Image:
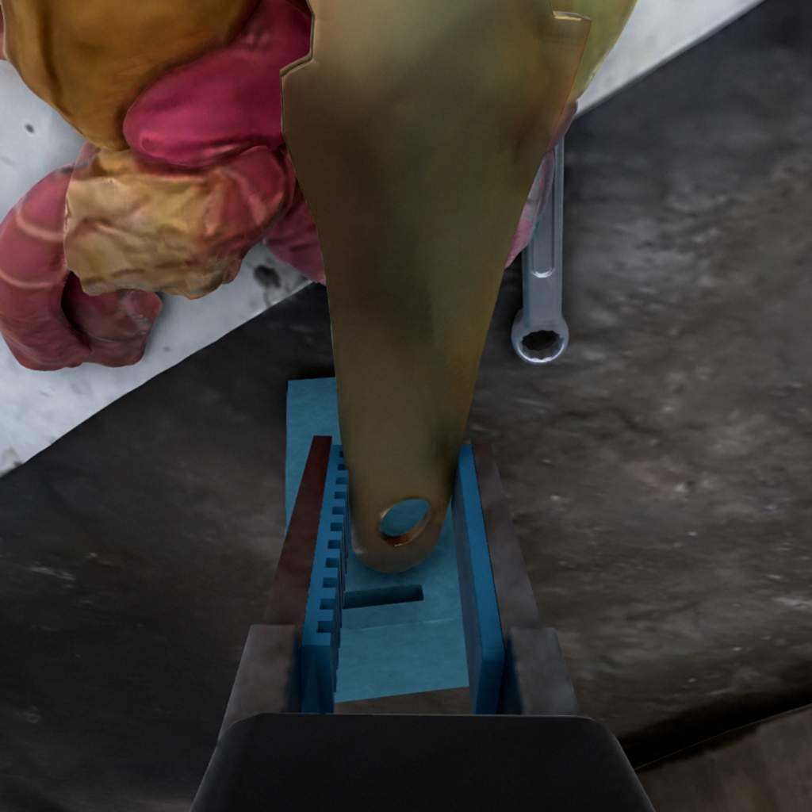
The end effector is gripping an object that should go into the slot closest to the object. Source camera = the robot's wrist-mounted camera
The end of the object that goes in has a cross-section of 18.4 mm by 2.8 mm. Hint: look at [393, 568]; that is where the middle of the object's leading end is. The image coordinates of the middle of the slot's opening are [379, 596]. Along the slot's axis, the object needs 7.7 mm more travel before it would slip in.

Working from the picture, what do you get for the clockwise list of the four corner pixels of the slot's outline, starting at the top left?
[334, 593], [421, 583], [424, 600], [335, 610]
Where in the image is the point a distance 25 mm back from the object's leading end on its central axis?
[397, 494]
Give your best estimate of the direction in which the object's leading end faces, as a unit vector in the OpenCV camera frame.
[-0.04, 0.74, 0.67]
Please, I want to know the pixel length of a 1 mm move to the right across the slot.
4.4
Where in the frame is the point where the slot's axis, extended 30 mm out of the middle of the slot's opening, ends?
[375, 511]
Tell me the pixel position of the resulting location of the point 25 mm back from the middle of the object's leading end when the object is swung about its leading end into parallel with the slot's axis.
[392, 493]
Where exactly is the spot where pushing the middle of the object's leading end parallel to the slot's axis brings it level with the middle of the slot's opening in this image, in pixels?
[394, 588]
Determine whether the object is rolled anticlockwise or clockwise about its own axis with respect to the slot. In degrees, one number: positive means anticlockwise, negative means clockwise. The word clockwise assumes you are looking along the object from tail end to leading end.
1
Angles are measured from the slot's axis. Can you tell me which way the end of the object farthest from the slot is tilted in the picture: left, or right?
Right
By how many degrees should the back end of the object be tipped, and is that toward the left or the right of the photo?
2°, toward the left.
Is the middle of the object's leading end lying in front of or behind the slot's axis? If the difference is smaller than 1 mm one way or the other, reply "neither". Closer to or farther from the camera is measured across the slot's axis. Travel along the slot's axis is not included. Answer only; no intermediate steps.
Behind
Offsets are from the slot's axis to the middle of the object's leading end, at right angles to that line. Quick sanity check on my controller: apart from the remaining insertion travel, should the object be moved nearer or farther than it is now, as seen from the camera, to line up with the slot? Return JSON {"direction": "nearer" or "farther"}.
{"direction": "nearer"}
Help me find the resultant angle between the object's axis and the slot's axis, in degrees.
2
